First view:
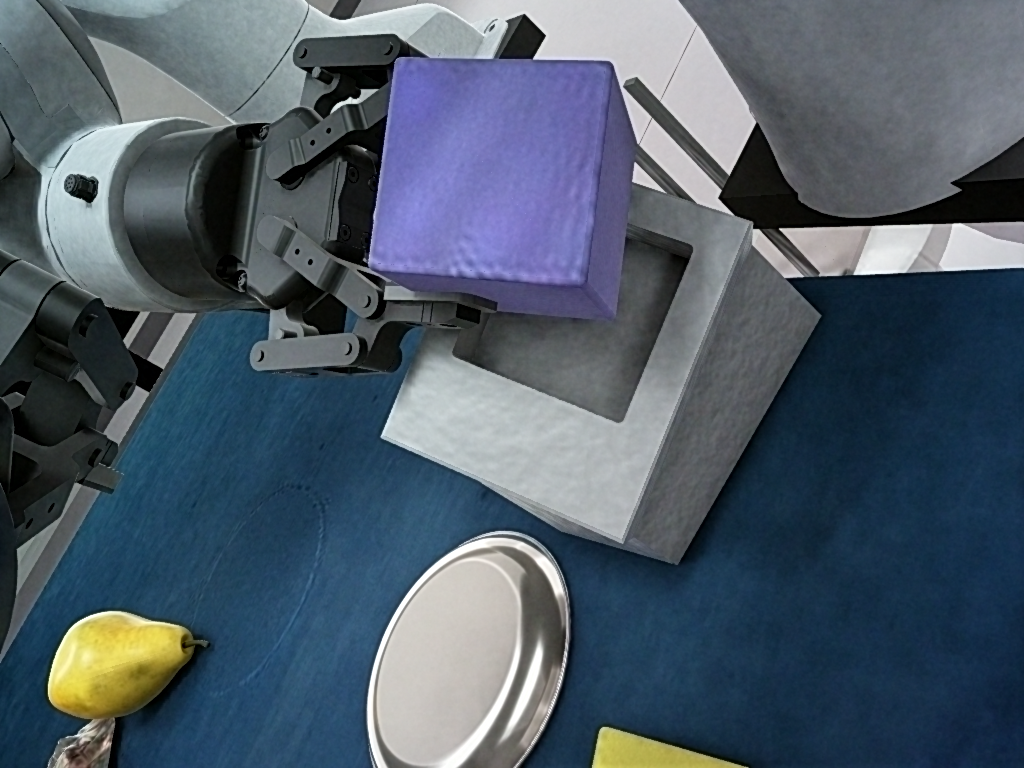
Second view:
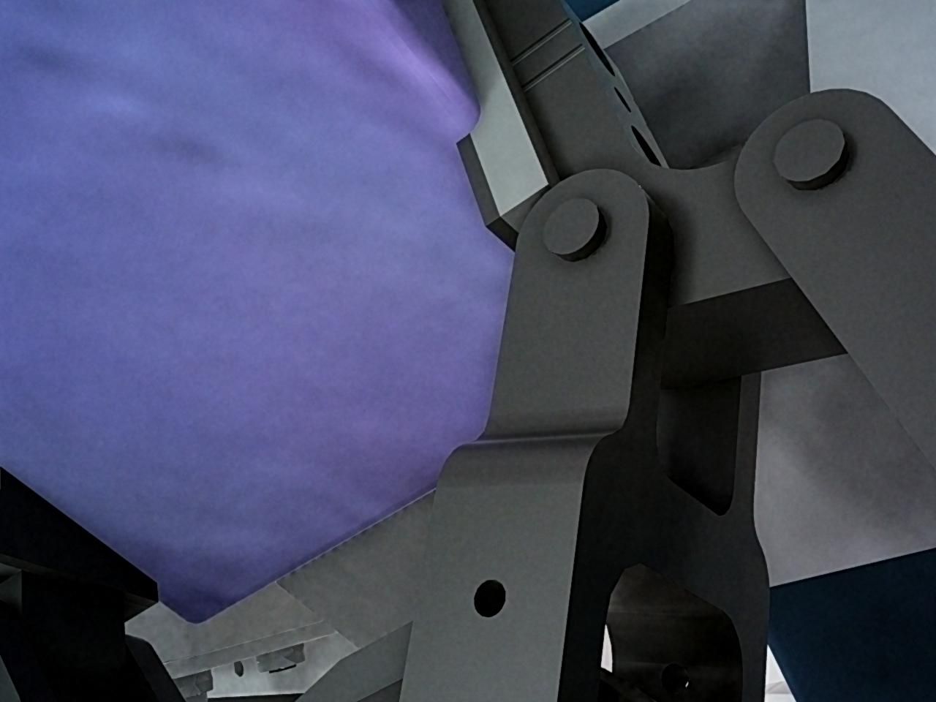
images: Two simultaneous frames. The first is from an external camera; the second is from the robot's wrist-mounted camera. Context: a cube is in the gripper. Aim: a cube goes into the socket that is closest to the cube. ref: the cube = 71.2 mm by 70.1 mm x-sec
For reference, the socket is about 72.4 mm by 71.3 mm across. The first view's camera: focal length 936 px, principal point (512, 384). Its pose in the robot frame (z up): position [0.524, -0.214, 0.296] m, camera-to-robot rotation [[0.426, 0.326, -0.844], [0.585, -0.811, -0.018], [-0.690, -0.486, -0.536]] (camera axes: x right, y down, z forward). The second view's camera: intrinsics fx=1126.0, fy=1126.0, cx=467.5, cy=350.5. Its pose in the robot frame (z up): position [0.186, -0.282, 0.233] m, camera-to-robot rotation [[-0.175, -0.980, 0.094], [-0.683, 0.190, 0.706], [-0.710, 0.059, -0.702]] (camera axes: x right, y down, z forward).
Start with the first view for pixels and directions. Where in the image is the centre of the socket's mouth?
(569, 302)
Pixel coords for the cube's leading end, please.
(535, 224)
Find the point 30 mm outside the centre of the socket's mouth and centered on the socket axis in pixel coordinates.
(554, 287)
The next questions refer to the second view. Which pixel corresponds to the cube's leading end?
(415, 336)
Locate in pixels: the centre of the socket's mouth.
(577, 175)
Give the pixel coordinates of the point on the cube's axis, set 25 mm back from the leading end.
(296, 211)
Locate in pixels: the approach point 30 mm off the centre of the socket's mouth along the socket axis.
(451, 13)
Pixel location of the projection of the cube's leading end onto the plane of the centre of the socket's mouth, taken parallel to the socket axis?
(420, 342)
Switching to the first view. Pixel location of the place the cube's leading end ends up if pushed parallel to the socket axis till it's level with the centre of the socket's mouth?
(536, 224)
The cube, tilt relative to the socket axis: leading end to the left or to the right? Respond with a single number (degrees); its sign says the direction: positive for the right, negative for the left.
0
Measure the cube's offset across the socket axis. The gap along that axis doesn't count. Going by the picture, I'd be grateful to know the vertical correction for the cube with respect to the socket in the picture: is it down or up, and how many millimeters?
Down, 31 mm
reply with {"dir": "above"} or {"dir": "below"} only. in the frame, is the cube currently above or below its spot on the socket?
{"dir": "above"}
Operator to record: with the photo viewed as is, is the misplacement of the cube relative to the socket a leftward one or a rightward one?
Leftward
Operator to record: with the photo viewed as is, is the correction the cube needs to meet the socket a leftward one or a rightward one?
Rightward
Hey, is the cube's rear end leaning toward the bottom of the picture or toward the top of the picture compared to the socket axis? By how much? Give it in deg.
1° down
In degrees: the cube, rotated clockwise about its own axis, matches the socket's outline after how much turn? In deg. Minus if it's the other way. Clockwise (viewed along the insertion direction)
15
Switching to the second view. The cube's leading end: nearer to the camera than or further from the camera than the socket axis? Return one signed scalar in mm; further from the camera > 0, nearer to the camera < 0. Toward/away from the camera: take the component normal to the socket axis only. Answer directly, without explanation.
-7
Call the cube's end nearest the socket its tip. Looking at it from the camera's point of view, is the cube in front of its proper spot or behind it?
front
